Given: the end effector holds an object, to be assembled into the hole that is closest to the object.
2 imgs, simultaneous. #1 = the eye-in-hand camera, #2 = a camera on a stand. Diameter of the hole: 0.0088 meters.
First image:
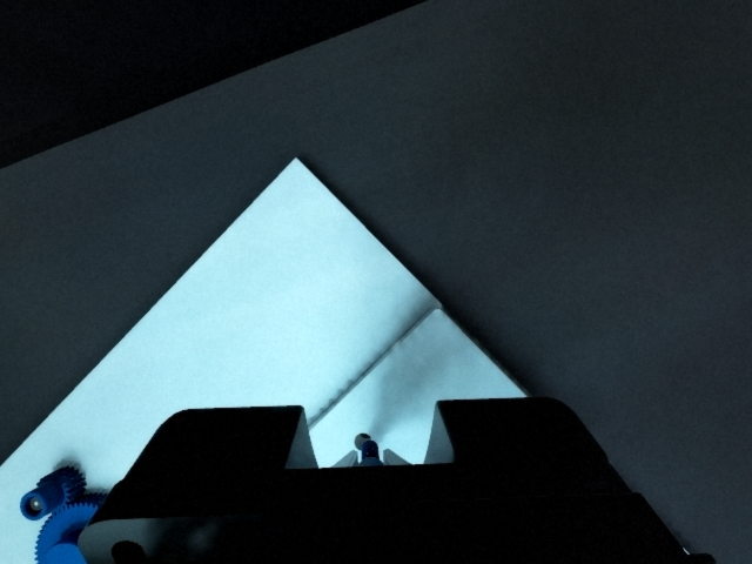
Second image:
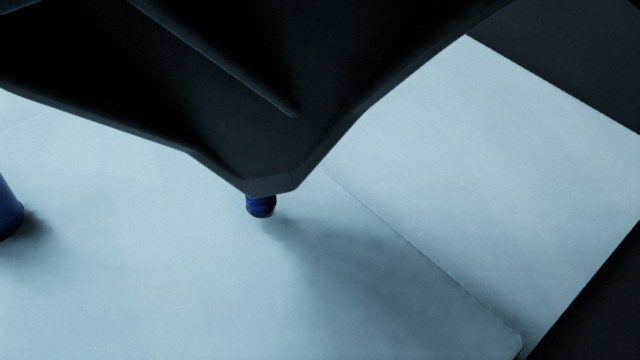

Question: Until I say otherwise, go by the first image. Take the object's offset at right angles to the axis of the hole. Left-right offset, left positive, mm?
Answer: -3.9 mm

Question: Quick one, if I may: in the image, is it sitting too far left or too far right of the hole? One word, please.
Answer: right

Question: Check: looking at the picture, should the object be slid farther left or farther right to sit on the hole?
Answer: Farther left

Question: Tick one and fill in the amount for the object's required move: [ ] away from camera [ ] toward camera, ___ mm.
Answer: Away from camera, 1.3 mm

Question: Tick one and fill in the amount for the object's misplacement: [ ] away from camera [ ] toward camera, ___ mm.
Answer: Toward camera, 1.3 mm

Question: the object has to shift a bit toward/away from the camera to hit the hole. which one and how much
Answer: away, 1.3 mm

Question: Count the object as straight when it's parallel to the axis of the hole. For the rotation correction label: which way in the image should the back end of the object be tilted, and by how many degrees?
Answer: Left, 7°

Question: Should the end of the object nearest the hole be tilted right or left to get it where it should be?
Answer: right

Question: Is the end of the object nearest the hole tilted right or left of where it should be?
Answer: left
